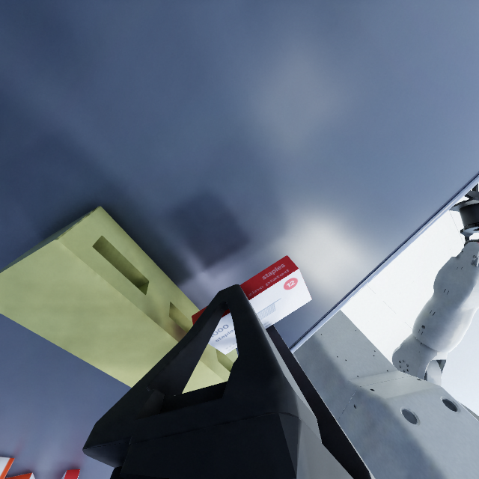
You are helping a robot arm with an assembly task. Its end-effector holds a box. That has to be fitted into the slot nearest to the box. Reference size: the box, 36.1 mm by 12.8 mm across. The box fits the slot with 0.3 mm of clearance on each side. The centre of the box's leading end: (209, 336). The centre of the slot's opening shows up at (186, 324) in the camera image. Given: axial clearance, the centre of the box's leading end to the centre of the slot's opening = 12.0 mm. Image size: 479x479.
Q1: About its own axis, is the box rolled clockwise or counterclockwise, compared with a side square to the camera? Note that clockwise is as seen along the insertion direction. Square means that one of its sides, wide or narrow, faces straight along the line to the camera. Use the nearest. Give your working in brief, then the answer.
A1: Across its leading end, its midline runs from (206, 327) to (211, 346)
Square to the camera, that would run from (204, 326) to (213, 346)
So it's rolled about 33° clockwise
Answer: clockwise

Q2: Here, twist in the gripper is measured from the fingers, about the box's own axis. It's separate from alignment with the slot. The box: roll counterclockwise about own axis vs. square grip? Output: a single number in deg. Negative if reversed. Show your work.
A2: Across its leading end, its midline runs from (206, 327) to (211, 346)
Square in the fingers, that would run from (208, 328) to (209, 344)
So it's rolled about 15° counterclockwise
Answer: 15

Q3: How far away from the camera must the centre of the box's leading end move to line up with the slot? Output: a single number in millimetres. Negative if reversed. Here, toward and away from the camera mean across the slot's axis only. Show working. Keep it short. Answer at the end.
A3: Leading end at (209, 336), slot at (186, 324)
Gap along the axis ≈ 12.0 mm
Pushed straight in, it lands at (192, 346)
Its miss has a component of 3.8 px closer to the camera
Scale that way ≈ 0.68 px/mm
Offset = 3.8 / 0.68 = 5.6 mm
Answer: 5.6

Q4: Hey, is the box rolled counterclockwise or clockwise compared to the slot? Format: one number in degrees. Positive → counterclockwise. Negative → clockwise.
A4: 10

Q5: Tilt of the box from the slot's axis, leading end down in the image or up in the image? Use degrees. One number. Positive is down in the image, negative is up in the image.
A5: 1

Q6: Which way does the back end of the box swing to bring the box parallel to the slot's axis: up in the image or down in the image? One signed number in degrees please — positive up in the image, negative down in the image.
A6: -1

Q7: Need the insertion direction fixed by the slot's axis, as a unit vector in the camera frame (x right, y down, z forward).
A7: [-0.85, 0.52, 0.01]

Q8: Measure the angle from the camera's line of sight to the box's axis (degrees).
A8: 70 deg

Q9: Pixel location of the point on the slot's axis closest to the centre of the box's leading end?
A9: (202, 315)

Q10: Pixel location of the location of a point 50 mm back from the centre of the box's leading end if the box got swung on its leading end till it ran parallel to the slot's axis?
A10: (277, 294)

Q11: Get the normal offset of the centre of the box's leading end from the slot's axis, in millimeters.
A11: 14.5 mm
